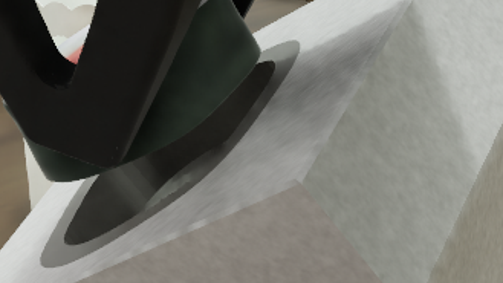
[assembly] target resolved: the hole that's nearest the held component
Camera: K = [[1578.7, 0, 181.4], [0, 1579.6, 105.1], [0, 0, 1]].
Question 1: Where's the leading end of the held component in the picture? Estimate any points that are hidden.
[153, 115]

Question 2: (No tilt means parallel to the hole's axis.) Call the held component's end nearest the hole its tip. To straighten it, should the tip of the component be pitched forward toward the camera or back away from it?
The tip should be pitched forward toward the camera.

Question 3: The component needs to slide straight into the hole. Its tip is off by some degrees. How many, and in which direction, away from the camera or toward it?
3 degrees, away from the camera.

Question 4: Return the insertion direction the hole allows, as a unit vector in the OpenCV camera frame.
[0.62, 0.75, 0.23]

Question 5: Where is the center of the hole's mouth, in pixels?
[167, 149]

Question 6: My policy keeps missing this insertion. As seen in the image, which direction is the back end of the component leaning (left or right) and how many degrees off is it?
Right, 10 degrees

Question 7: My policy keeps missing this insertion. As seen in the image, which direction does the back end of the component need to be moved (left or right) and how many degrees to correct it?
Left, 10 degrees

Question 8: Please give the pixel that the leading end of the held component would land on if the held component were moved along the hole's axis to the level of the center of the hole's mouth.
[177, 143]

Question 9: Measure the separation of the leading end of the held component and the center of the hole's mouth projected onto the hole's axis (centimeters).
0.57

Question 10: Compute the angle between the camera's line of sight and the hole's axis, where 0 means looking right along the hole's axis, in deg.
76
